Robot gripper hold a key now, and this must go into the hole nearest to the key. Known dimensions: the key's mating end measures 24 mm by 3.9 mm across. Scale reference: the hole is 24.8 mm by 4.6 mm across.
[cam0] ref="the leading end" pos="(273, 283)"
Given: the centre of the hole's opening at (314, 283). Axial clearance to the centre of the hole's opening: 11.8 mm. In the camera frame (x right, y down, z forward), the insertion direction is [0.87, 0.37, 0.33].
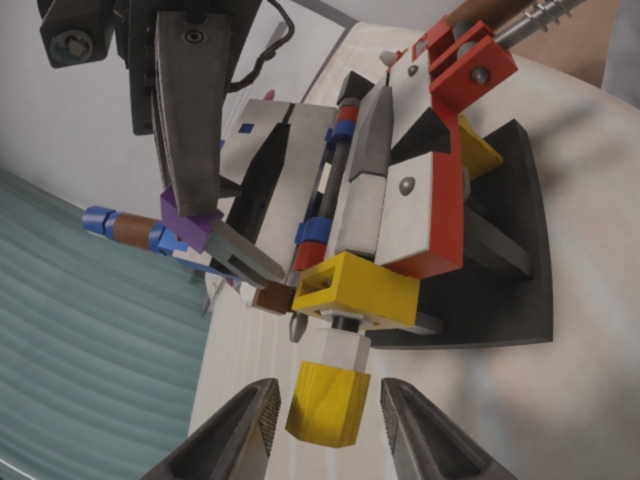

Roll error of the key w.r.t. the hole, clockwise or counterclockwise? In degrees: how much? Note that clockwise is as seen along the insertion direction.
0°
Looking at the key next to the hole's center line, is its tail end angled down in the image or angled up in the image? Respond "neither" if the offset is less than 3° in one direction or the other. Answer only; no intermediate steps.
Up
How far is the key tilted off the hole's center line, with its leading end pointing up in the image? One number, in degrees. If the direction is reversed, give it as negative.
-16
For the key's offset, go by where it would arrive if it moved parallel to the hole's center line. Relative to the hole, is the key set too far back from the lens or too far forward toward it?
Too far back from the lens, 4.2 mm.
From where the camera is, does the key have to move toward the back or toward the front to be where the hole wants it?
front
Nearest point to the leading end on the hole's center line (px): (281, 270)
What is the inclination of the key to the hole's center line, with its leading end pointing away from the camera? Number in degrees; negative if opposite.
-4
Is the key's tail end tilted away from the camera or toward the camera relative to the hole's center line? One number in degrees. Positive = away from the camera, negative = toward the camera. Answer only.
+4
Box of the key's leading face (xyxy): [261, 273, 287, 290]
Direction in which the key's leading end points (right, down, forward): [0.77, 0.60, 0.21]
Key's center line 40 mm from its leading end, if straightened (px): (155, 236)
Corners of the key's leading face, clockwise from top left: (265, 284), (287, 273), (283, 281), (261, 290)
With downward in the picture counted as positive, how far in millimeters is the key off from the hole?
+4.6 mm
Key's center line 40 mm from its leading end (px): (174, 206)
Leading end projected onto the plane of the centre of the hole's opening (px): (305, 294)
